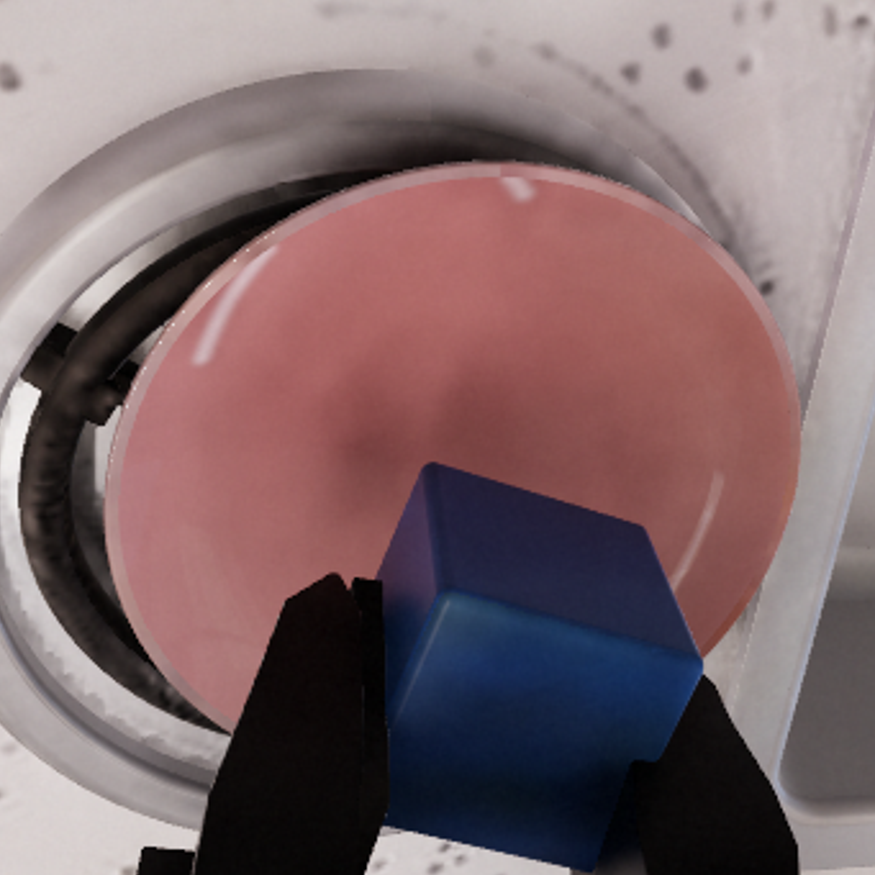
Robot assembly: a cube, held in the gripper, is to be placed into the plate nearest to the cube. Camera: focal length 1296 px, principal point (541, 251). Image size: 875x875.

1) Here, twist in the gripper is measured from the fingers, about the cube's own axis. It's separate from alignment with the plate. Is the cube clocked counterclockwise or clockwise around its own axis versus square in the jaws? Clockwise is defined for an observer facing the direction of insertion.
Clockwise
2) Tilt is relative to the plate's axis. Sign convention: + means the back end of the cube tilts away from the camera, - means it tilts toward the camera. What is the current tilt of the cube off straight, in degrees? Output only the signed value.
-5
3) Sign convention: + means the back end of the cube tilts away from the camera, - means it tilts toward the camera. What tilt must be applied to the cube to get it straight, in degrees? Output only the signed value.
+5
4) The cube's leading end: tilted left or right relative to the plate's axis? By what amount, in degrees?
Right, 4°
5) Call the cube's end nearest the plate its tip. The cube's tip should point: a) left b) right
a
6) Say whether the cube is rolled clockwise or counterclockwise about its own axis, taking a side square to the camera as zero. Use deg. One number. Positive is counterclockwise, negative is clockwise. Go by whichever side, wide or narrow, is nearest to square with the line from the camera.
-32
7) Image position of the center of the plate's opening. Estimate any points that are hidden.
(474, 500)
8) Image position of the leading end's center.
(495, 588)
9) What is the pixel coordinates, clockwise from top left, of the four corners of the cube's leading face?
(424, 454), (649, 523), (560, 711), (340, 653)
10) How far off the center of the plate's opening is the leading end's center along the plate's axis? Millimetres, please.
19.1 mm
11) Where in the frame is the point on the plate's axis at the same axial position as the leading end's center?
(503, 580)
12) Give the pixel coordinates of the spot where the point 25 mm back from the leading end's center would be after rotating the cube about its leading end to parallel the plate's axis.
(542, 723)
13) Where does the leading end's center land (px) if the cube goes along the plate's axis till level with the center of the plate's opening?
(467, 507)
